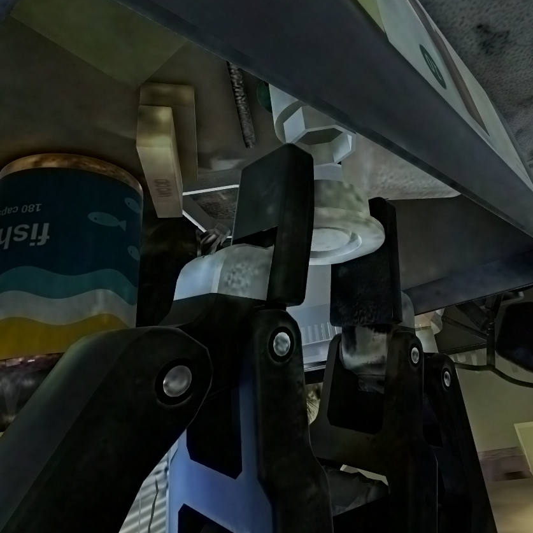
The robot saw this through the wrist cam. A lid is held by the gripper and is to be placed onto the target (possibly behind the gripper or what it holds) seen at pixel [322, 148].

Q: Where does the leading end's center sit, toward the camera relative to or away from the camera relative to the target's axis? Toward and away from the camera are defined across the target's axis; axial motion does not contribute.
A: toward
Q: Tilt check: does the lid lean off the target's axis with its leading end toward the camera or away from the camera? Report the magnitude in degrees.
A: 3.4° away
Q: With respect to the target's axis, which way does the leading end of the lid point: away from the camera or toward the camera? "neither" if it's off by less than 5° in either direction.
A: neither
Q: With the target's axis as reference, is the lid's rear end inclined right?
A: no
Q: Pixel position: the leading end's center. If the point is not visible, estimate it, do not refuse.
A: [319, 205]
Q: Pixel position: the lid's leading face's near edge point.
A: [314, 179]
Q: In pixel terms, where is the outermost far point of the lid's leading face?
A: [323, 225]
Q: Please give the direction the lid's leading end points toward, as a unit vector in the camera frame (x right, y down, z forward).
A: [-0.05, -0.89, 0.46]
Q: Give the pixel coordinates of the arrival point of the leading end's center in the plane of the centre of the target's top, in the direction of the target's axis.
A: [309, 149]
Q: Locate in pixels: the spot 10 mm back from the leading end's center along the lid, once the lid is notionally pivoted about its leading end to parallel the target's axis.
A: [325, 237]
